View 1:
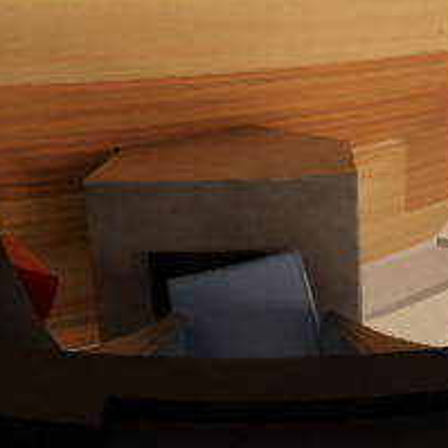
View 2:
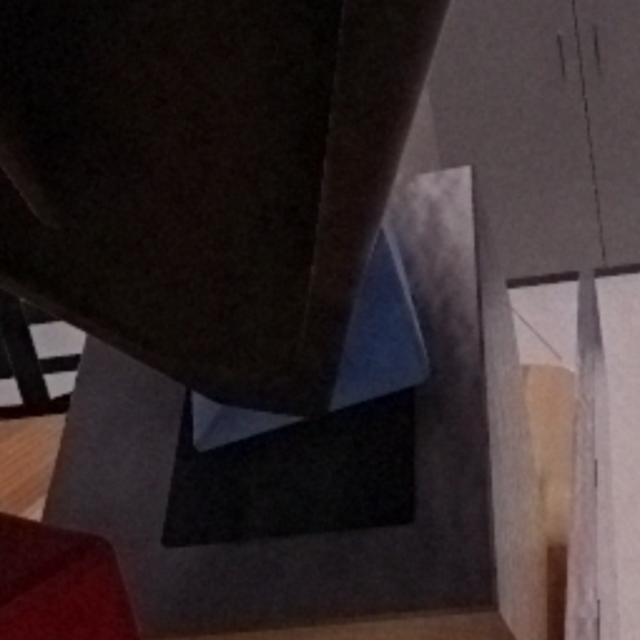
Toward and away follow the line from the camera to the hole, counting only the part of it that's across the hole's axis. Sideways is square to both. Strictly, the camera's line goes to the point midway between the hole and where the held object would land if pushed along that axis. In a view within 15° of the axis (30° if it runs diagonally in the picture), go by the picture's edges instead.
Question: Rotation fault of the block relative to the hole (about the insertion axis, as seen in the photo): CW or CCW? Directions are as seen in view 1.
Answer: CCW
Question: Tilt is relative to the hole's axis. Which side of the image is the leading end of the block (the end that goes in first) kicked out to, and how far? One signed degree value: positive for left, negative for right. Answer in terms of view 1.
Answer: 3°
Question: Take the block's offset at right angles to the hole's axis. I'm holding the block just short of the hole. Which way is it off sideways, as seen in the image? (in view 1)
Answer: Right.
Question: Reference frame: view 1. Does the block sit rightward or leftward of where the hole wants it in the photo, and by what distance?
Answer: Rightward, 11.0 mm
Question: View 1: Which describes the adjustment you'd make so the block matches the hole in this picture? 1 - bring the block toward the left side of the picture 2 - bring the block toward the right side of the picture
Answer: 1
